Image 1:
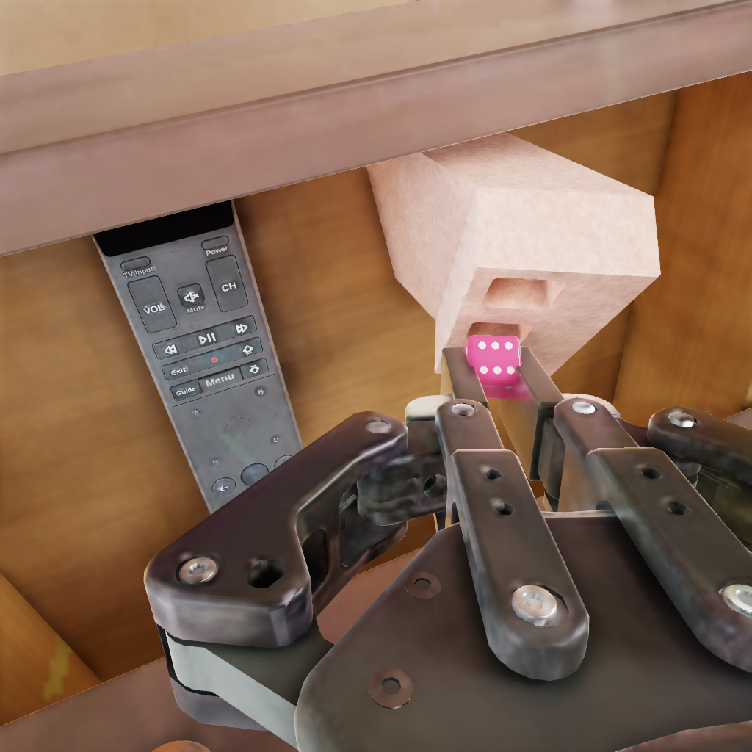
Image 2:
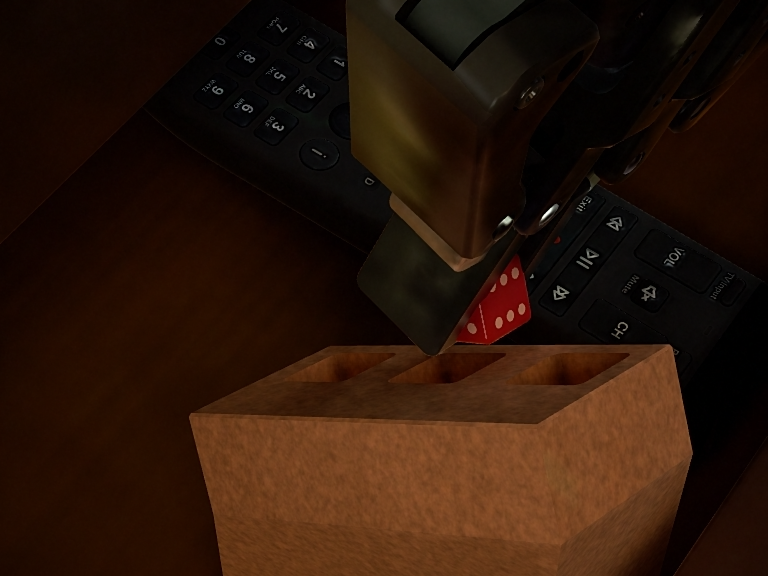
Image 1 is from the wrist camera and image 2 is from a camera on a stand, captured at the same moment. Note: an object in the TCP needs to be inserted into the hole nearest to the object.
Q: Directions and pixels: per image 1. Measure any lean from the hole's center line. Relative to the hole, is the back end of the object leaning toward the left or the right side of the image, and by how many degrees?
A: Toward the right side, 4 degrees
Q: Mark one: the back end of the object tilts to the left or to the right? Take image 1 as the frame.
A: right
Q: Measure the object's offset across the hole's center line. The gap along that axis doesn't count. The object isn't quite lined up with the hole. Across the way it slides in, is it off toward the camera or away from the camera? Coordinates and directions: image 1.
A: toward
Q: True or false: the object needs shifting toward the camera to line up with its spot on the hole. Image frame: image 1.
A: False
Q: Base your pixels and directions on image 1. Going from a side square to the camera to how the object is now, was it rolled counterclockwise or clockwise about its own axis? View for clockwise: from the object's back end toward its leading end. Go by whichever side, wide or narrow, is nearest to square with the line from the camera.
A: Clockwise
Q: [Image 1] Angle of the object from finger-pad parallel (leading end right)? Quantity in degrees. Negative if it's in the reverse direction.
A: 1
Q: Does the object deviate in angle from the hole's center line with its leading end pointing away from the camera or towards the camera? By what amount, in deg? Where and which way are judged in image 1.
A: Away, 4°
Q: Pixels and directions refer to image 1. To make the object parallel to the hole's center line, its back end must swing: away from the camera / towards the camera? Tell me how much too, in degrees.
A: Away, 4°
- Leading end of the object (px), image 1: [488, 344]
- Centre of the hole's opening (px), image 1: [497, 334]
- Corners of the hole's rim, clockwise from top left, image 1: [472, 321], [535, 325], [519, 345], [462, 342]
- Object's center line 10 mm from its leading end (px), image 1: [491, 377]
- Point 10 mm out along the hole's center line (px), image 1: [497, 366]
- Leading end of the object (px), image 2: [483, 331]
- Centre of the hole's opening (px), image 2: [447, 367]
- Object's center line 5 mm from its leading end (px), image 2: [478, 306]
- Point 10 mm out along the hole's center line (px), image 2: [436, 316]
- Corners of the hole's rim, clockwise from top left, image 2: [383, 382], [440, 352], [511, 352], [454, 383]
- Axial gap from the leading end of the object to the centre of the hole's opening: 0.58 cm
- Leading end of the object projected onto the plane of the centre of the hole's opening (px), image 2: [490, 360]
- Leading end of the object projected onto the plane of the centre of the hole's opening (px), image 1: [488, 324]
